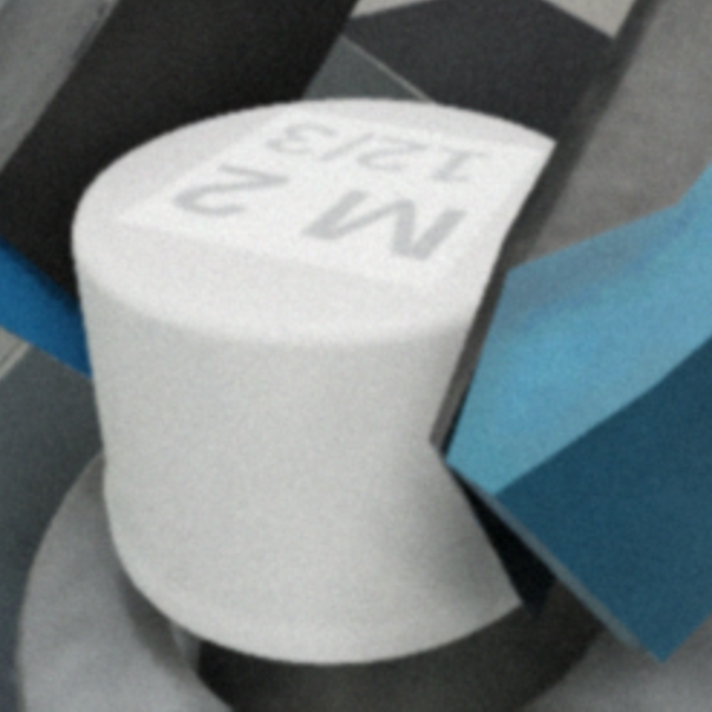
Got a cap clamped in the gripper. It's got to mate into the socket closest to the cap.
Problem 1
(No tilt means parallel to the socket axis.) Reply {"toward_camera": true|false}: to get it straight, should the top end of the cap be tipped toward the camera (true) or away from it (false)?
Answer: {"toward_camera": true}
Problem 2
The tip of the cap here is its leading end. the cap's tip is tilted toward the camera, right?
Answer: yes
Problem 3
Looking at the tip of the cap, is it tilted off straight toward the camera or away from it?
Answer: Toward
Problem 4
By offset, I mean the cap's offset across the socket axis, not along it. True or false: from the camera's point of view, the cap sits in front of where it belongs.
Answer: True
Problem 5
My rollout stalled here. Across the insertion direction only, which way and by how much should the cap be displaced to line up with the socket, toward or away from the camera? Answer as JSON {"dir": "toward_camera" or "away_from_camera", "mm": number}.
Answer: {"dir": "away_from_camera", "mm": 1}
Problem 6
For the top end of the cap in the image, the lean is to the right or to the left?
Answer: right
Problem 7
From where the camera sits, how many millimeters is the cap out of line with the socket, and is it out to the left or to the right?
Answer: 3 mm, to the left
